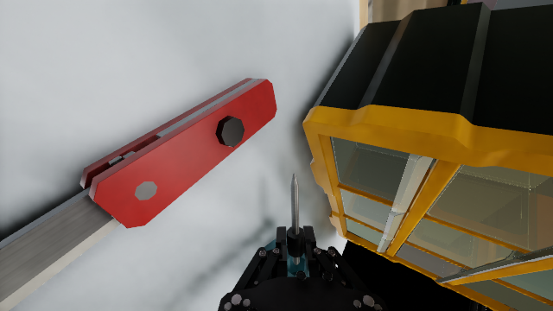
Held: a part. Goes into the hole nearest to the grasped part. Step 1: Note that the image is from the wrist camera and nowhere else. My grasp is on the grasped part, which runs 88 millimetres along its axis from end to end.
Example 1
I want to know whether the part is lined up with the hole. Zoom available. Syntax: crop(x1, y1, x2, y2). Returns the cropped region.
crop(230, 210, 330, 310)
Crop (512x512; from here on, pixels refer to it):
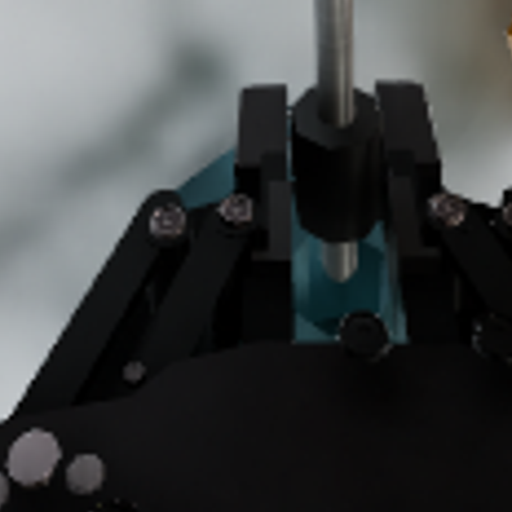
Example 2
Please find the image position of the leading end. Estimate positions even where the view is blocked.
(339, 274)
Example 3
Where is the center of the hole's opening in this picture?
(338, 280)
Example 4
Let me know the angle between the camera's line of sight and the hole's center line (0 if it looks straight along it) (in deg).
31 degrees
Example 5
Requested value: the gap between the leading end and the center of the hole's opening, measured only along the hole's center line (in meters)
0.002 m
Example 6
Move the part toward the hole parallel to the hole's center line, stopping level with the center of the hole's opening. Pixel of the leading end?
(339, 281)
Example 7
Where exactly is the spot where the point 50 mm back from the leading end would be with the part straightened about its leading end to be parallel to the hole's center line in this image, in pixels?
(338, 71)
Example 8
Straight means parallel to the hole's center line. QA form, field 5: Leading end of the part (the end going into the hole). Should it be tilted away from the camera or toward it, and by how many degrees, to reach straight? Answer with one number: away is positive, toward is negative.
9°
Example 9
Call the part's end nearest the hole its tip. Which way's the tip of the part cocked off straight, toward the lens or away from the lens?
Toward
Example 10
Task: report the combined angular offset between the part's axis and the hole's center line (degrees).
9 degrees
